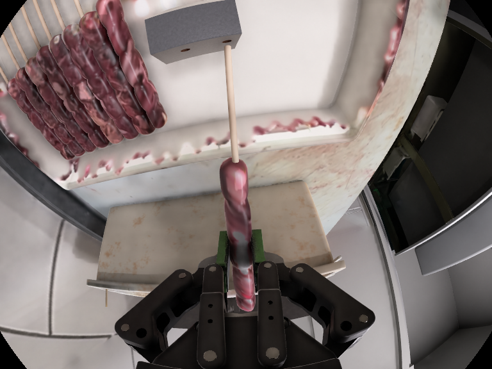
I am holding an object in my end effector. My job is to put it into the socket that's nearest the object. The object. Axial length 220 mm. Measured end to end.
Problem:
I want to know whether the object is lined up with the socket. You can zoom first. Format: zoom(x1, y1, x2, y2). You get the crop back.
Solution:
zoom(160, 0, 260, 100)
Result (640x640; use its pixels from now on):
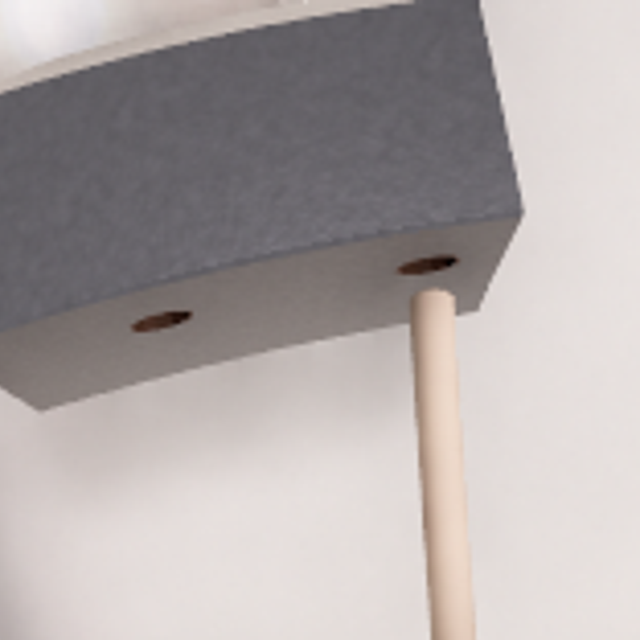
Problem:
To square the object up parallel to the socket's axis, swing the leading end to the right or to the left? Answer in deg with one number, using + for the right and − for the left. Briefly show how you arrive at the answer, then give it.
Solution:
Leading end at [430, 295]
20 mm back along its center line: [443, 489]
If it were straight, that would be at [469, 490]
The difference has a component of 25.3 px to the left
At about 10.84 px/mm, that's 25.3 / 10.84 = 2.3 mm
Its rear end leans asin(2.3 / 20) = 7° that way, so its leading end points to the right
=> -7
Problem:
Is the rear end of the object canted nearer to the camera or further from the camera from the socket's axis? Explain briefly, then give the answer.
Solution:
If it were straight, the object would be seen about 76° from end-on
It's seen about 69° from end-on
Its rear end leans 76 - 69 = 7° nearer to the camera, so its leading end points further from the camera
=> Nearer
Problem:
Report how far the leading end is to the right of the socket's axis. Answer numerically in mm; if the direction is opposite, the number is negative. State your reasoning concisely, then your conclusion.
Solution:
Leading end at [430, 295], socket at [428, 265]
Gap along the axis ≈ 3.1 mm
Pushed straight in, it lands at [424, 265]
Its miss has a component of 3.4 px to the left
Scale that way ≈ 10.81 px/mm
Offset = 3.4 / 10.81 = 0.3 mm
=> -0.3
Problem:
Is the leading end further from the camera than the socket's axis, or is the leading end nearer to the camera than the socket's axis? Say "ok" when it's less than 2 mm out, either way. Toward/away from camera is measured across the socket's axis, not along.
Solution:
ok
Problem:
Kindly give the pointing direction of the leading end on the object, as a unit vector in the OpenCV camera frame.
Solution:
[-0.06, -0.94, -0.33]
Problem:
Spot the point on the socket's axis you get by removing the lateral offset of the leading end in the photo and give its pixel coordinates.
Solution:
[434, 294]
